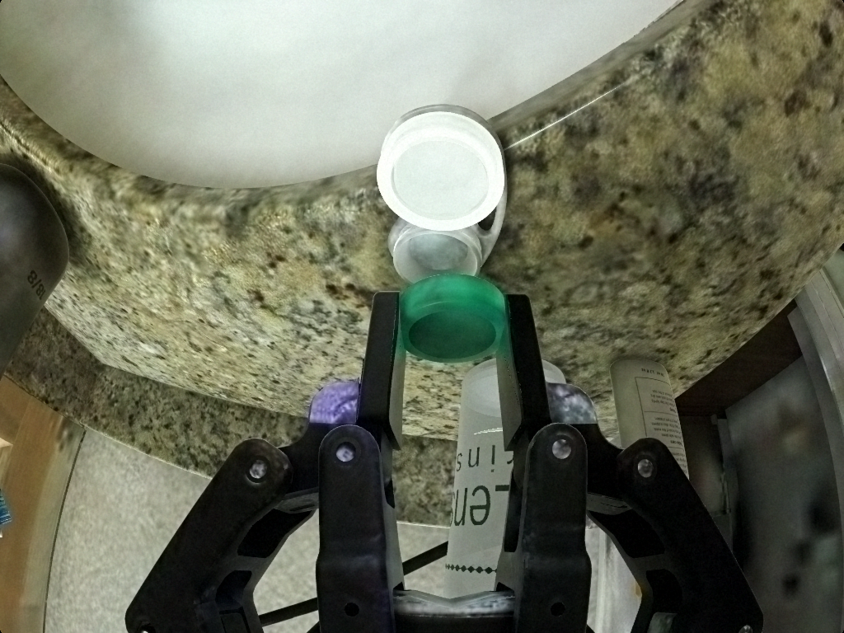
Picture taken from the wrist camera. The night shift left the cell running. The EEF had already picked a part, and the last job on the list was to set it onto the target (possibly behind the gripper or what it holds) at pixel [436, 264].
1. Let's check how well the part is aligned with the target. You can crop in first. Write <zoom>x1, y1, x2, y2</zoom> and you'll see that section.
<zoom>330, 140, 560, 370</zoom>
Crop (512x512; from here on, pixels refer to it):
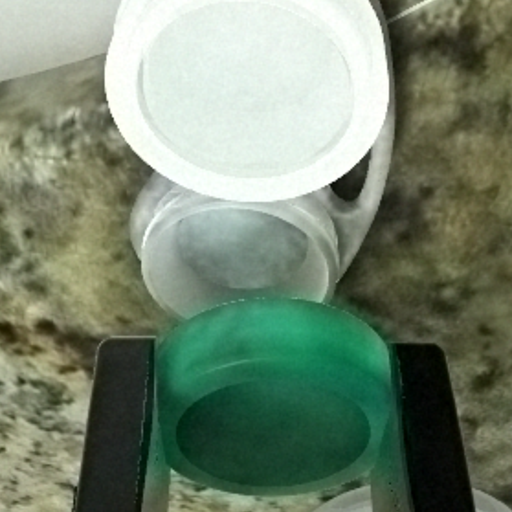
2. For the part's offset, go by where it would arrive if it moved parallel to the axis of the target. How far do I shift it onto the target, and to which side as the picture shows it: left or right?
6 mm to the left
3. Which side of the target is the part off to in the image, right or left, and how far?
Right, 6 mm
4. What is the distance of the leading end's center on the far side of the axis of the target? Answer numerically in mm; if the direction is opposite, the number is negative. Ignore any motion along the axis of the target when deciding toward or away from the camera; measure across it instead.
3
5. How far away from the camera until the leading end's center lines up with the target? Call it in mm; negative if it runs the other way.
-3
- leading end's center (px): (271, 378)
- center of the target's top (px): (238, 277)
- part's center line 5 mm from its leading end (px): (272, 410)
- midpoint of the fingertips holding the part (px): (272, 383)
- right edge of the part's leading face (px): (390, 383)
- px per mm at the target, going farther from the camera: 5.1
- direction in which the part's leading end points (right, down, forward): [0.03, -0.80, 0.59]
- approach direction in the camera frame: [0.11, -0.81, 0.58]
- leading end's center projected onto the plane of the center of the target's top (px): (278, 295)
